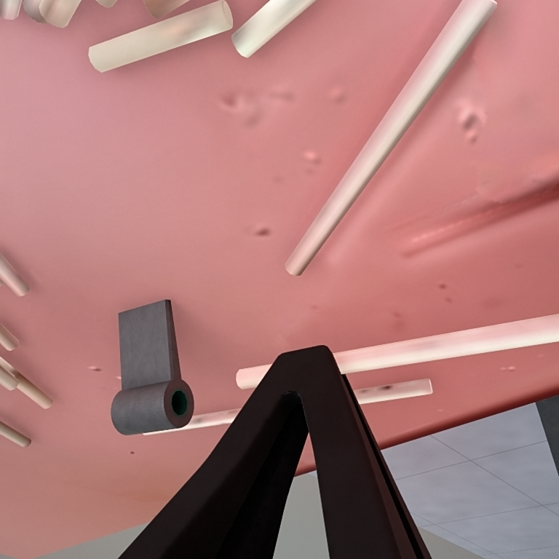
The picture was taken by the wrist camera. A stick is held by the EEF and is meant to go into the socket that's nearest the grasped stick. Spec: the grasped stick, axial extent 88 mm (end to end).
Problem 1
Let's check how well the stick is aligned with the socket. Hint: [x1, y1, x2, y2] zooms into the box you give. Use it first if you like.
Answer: [130, 310, 290, 470]
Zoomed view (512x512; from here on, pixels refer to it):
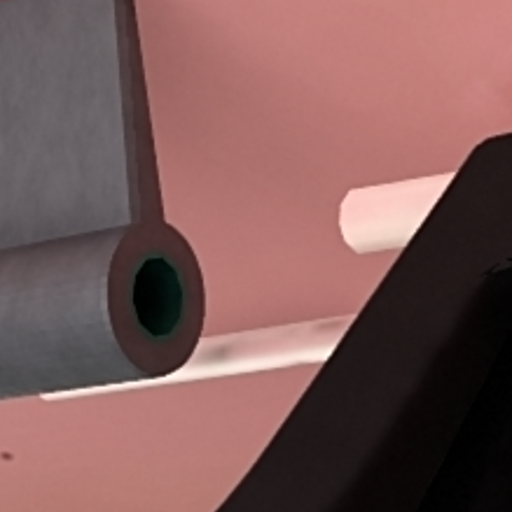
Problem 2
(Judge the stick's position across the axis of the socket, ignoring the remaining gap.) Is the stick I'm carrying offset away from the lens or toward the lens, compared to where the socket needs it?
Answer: It's offset toward the lens.
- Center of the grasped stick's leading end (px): [355, 221]
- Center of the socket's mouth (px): [158, 296]
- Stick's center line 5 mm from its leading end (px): [403, 214]
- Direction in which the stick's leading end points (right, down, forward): [-0.87, 0.23, 0.43]
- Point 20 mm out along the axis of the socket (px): [333, 267]
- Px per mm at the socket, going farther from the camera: 6.7
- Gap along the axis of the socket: 24.3 mm
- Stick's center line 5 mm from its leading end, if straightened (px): [403, 213]
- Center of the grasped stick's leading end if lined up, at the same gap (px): [374, 260]
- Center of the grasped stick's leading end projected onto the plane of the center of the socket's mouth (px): [138, 261]
